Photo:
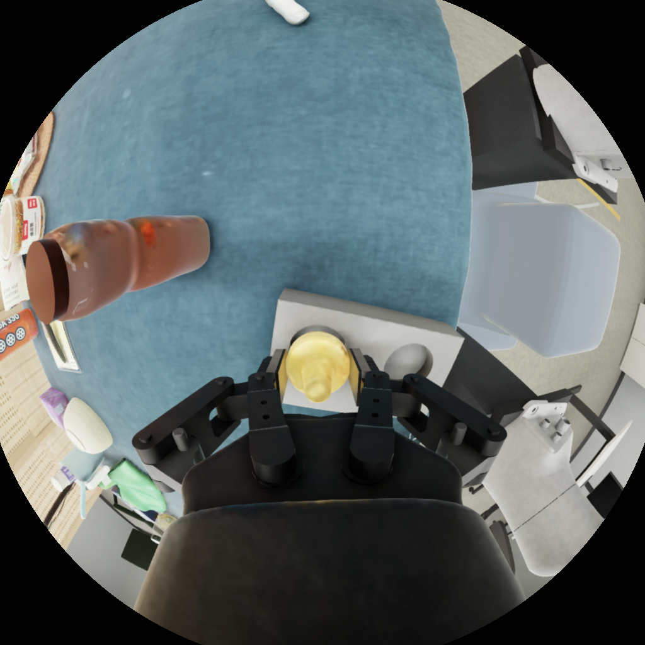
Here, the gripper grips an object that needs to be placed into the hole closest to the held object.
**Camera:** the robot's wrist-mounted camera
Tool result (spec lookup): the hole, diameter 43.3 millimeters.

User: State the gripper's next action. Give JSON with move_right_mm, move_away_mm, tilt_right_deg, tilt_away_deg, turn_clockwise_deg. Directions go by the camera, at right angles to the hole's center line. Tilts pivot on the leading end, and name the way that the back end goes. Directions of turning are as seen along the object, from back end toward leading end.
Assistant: {"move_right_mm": -0.4, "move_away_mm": -0.1, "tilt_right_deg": 0, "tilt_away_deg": 11, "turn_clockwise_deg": 0}

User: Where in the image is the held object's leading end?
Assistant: (317, 360)

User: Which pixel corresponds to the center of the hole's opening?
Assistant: (317, 352)

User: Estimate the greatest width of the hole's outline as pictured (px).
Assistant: 58

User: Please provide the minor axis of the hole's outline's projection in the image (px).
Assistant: 52

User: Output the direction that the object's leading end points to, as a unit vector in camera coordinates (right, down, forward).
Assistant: [-0.02, -0.18, 0.98]

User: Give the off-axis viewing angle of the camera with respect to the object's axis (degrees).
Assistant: 20

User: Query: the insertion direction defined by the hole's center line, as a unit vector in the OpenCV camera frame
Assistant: [-0.01, -0.37, 0.93]

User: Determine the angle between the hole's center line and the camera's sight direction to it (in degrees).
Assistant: 29

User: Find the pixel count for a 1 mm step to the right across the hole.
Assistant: 1.4

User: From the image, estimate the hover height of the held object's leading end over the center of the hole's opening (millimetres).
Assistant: 11.3

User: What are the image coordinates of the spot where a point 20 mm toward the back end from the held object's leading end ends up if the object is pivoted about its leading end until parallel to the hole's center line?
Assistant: (317, 376)

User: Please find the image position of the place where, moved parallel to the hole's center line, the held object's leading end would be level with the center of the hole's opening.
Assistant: (317, 352)
